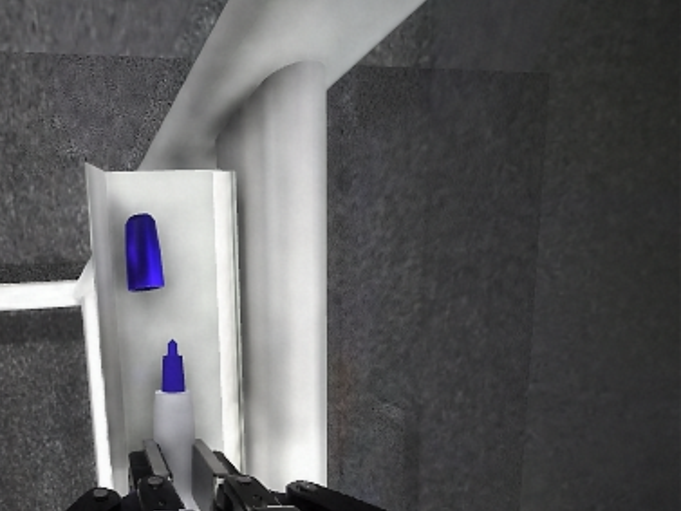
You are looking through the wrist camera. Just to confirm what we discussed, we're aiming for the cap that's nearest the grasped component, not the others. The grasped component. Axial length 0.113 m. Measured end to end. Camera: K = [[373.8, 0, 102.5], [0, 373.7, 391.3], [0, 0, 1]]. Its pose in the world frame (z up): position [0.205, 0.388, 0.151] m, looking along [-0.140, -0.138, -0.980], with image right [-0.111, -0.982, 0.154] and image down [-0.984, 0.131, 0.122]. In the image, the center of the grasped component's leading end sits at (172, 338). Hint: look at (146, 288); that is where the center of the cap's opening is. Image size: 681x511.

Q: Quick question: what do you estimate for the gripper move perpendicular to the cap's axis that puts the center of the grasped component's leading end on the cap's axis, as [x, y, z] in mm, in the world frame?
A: [0.0, 7.8, -4.6]

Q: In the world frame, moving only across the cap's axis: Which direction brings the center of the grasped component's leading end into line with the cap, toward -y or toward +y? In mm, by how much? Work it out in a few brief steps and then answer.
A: Move to the right ≈ -8.8 mm, along [0.00, -0.95, 0.30]
Move further from the camera ≈ 2.0 mm, along [0.00, -0.30, -0.95]
y: -8.8 × -0.95 + 2.0 × -0.3 = 7.8 mm
Final answer: +y, 7.8 mm

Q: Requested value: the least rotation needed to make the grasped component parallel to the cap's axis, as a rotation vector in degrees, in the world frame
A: [0, 1, 4]

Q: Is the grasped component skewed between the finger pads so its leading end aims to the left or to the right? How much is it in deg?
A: 0°

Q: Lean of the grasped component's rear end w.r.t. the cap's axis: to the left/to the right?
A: Left

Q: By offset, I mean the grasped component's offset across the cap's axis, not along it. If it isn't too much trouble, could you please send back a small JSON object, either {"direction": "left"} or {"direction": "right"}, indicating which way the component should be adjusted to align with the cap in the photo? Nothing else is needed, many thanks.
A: {"direction": "left"}

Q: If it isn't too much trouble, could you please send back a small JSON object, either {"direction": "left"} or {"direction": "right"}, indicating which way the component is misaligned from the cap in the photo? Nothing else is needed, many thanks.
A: {"direction": "right"}

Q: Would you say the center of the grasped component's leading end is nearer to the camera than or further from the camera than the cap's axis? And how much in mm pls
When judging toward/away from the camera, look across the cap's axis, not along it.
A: Hard to tell from this view: somewhere between 11.0 mm nearer and 15.0 mm further. A closer look or another angle would help.

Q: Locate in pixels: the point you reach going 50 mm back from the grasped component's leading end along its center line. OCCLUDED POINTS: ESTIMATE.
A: (174, 454)

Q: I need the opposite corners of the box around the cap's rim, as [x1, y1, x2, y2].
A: [132, 286, 160, 291]

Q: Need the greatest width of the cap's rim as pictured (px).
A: 29 px

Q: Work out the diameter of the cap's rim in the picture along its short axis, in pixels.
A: 3 px

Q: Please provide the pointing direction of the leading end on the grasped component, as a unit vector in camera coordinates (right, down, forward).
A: [-0.05, -0.99, -0.14]

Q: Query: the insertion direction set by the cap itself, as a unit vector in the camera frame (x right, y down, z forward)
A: [-0.11, -0.98, -0.14]

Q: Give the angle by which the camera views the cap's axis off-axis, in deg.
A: 83°

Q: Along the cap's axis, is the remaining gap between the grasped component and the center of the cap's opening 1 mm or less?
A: No

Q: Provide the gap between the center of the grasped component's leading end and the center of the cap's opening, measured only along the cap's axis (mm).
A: 21.6 mm

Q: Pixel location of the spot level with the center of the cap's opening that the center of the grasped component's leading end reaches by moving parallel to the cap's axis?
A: (167, 285)

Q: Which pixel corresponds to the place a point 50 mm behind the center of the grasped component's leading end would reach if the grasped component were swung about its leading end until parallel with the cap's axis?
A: (182, 454)
